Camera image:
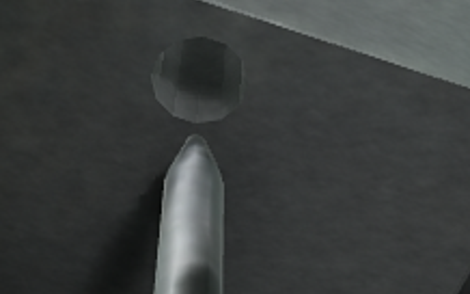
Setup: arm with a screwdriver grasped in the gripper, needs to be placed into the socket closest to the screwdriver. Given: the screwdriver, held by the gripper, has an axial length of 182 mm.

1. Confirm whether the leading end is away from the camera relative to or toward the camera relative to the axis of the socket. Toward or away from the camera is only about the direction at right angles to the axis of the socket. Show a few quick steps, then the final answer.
Leading end at (195, 141), socket at (199, 80)
Gap along the axis ≈ 5.7 mm
Pushed straight in, it lands at (198, 116)
Its miss has a component of 35.7 px away from the camera
Scale that way ≈ 7.43 px/mm
Offset = 35.7 / 7.43 = 4.8 mm
Final answer: away

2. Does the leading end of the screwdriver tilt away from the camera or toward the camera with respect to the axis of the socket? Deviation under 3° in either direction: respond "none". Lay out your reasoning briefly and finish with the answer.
If it were straight, the screwdriver would be seen about 32° from end-on
It's seen about 30° from end-on
Its rear end leans 32 - 30 = 2° toward the camera, so its leading end points away from the camera
Final answer: none

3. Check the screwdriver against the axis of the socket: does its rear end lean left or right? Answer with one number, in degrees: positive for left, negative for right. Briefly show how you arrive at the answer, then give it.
Leading end at (195, 141)
20 mm back along its center line: (190, 244)
If it were straight, that would be at (185, 247)
The difference has a component of 5.3 px right
At about 10.12 px/mm, that's 5.3 / 10.12 = 0.5 mm
Its rear end leans asin(0.5 / 20) = 1° that way, so its leading end points left
Final answer: -1

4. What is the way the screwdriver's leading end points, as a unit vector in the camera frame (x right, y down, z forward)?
[0.04, -0.49, 0.87]
